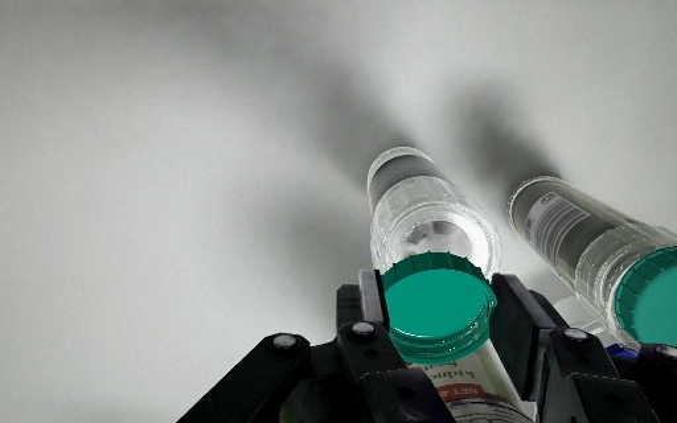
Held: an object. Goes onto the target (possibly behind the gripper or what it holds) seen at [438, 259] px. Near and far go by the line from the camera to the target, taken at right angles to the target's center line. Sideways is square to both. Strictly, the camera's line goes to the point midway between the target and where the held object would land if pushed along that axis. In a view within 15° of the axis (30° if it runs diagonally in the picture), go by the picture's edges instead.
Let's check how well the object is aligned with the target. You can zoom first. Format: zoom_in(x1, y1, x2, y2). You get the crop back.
zoom_in(300, 140, 550, 390)
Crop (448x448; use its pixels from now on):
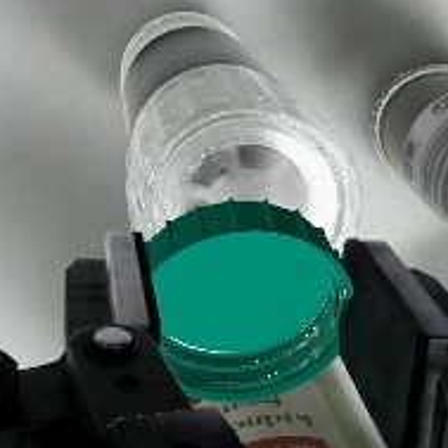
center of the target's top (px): (248, 213)
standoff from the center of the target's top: 13.0 mm
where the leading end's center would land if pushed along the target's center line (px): (223, 251)
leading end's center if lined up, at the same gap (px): (260, 238)

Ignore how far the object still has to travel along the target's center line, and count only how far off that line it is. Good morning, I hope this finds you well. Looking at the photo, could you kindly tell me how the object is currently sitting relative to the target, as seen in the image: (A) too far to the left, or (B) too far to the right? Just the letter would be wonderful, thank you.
A

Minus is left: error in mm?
-7.5 mm

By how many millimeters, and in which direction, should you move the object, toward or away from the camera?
5.7 mm toward the camera

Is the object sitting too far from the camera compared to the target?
Yes
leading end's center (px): (233, 279)
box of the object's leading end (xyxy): [128, 193, 338, 355]
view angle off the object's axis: 41.2°
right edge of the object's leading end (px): (336, 247)

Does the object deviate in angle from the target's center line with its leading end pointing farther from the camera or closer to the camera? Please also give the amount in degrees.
13.9° closer

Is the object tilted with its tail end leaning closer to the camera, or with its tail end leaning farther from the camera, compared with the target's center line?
farther
